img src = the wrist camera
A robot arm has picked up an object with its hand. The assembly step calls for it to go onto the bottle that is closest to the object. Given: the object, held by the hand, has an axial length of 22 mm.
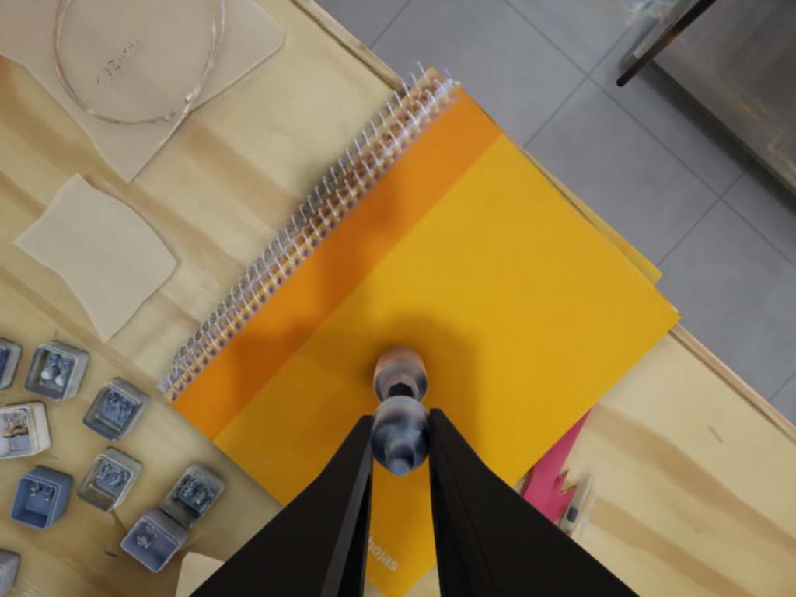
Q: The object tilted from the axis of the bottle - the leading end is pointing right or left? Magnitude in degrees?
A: 0 degrees
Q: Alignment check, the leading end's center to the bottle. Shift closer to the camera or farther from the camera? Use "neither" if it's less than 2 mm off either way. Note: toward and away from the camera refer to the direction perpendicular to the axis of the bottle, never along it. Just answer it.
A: neither
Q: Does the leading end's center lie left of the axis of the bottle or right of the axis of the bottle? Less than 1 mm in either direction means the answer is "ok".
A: ok
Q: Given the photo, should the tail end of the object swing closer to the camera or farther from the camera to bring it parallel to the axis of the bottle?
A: closer
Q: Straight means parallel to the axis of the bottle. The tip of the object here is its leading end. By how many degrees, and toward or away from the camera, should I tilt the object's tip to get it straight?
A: 5 degrees, away from the camera.
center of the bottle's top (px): (400, 396)
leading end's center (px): (401, 422)
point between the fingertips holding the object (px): (400, 429)
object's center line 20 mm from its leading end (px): (400, 461)
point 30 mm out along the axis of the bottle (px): (400, 430)
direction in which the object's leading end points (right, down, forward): [0.02, -0.13, 0.99]
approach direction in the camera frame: [0.01, -0.05, 1.00]
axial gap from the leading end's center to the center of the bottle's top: 23.7 mm
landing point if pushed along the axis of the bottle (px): (401, 397)
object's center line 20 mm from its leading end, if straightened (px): (401, 455)
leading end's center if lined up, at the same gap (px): (400, 421)
